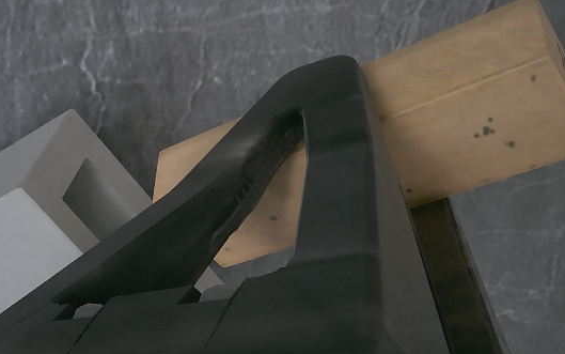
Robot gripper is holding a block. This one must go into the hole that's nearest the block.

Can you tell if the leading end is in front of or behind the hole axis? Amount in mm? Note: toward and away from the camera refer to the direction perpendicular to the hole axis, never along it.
1.9 mm behind
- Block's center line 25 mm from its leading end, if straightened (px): (293, 162)
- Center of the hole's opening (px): (112, 220)
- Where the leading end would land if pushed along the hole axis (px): (128, 241)
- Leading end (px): (191, 210)
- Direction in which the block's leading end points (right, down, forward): [-0.81, 0.32, 0.49]
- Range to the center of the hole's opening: 17.6 cm
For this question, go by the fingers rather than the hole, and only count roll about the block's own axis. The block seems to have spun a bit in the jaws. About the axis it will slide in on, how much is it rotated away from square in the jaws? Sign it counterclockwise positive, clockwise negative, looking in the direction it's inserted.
8°
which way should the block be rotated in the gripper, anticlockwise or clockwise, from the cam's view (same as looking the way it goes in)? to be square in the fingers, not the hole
clockwise
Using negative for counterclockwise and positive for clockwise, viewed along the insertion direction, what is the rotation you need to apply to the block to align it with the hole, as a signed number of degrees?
+17°
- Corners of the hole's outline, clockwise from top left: (86, 156), (157, 238), (138, 284), (61, 199)
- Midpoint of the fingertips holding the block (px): (360, 138)
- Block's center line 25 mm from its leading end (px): (297, 171)
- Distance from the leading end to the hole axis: 5.8 mm
